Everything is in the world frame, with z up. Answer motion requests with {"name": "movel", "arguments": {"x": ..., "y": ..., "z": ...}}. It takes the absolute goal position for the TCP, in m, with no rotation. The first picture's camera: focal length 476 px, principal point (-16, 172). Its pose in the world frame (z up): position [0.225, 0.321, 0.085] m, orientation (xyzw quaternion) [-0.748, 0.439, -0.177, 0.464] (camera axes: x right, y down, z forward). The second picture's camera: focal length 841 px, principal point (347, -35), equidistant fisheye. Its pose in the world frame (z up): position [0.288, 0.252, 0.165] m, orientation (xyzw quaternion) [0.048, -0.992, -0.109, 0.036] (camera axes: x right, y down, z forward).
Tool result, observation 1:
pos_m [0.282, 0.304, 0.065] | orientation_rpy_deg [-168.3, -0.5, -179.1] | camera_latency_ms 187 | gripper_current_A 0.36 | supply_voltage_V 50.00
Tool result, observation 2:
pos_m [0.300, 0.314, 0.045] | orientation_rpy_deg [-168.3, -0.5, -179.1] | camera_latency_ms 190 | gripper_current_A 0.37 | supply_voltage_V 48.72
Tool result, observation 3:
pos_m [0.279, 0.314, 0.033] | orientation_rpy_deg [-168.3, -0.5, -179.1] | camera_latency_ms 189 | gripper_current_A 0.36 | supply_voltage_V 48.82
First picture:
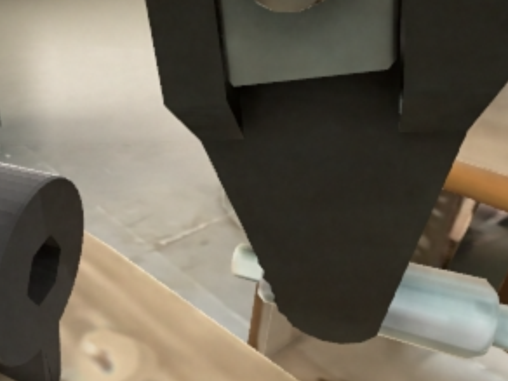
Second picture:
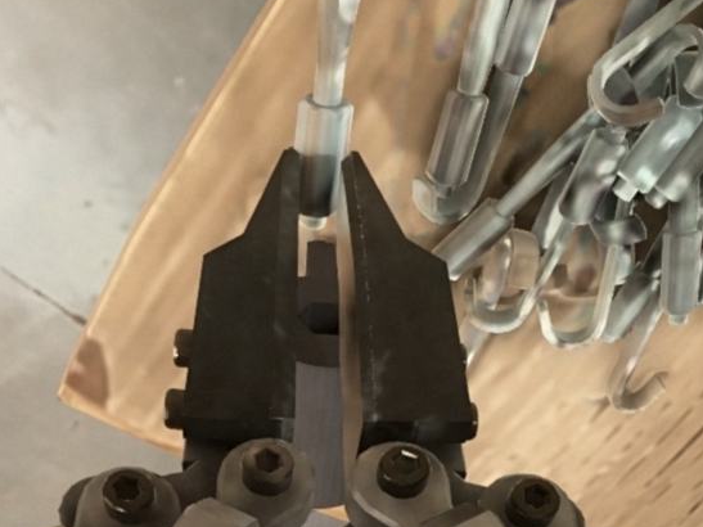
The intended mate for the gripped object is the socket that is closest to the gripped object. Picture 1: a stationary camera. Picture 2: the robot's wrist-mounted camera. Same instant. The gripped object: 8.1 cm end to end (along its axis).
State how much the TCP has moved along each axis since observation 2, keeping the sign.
[-0.021, 0.000, -0.012]

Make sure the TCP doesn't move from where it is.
{"name": "movel", "arguments": {"x": 0.279, "y": 0.314, "z": 0.033}}

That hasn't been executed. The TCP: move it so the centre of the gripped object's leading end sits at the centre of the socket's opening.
{"name": "movel", "arguments": {"x": 0.274, "y": 0.339, "z": 0.025}}

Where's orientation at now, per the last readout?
[-168.3, -0.5, -179.1]
